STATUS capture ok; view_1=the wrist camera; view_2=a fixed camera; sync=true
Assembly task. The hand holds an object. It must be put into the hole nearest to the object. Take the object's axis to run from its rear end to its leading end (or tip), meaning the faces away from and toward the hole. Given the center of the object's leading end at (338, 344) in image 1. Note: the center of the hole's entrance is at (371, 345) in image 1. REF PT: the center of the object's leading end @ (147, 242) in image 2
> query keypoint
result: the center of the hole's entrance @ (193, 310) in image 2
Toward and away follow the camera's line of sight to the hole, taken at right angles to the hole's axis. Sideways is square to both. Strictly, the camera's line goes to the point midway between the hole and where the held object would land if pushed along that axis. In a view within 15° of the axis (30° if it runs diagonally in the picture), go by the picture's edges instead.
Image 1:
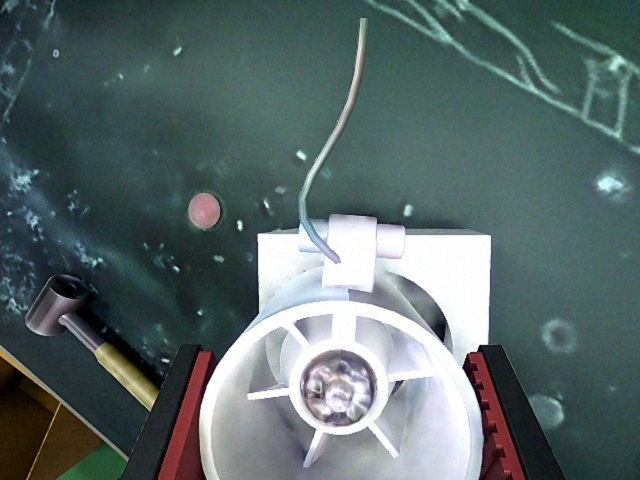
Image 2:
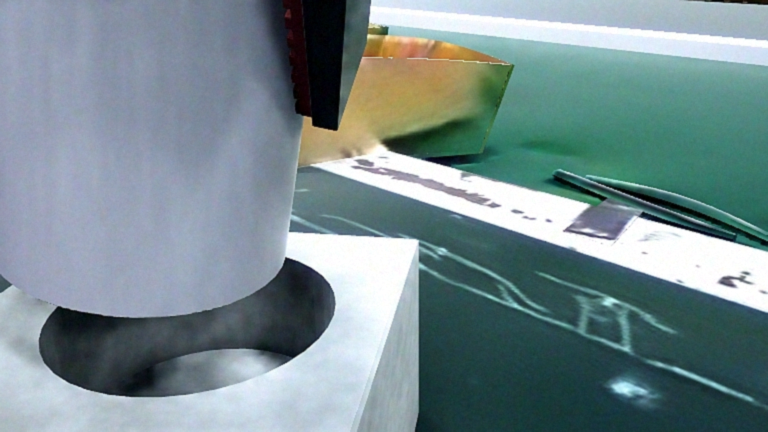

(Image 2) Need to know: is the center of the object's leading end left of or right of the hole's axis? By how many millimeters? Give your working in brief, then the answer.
Leading end at (147, 242), hole at (193, 310)
Gap along the axis ≈ 12.6 mm
Pushed straight in, it lands at (156, 297)
Its miss has a component of 35.2 px left
Scale that way ≈ 5.08 px/mm
Offset = 35.2 / 5.08 = 6.9 mm
So: 6.9 mm left
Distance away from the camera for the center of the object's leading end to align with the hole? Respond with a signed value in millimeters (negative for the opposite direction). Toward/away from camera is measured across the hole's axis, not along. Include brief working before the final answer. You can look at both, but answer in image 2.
Image 2: leading end at (147, 242), hole at (193, 310)
Image 1: leading end at (338, 344), hole at (371, 345)
Let g be the gap along the axis, d the offset away from image 2's camera, and s the offset to the right in image 2
s ≈ -6.9 mm
In image 2 it looks 15.0 mm out along the axis: 0.88 g + 0.48 d + 0.01 s = 15.0
In image 1 it looks 3.3 mm out along the axis: 0.35 g - 0.67 d - 0.65 s = 3.3
Solving: g = 12.6 mm, d = 8.3 mm
So: -8.3
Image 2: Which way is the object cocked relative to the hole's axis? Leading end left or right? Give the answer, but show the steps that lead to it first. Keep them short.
Leading end at (147, 242)
30 mm back along its center line: (151, 99)
If it were straight, that would be at (124, 96)
The difference has a component of 27.2 px right
At about 5.64 px/mm, that's 27.2 / 5.64 = 4.8 mm
Its rear end leans asin(4.8 / 30) = 9° that way, so its leading end points left
So: left
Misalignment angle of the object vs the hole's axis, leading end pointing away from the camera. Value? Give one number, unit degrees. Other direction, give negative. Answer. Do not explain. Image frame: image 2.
+5
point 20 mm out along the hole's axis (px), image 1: (365, 367)
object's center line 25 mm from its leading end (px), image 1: (338, 376)
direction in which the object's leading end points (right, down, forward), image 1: [0.05, -0.07, 1.00]
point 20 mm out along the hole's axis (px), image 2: (181, 218)
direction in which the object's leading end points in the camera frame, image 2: [-0.16, 0.90, 0.40]
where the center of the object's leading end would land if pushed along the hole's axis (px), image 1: (344, 333)
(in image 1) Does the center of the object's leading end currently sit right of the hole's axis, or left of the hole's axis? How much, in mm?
10.9 mm left
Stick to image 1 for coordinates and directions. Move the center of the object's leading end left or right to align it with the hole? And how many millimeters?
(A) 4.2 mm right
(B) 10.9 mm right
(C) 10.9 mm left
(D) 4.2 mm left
B
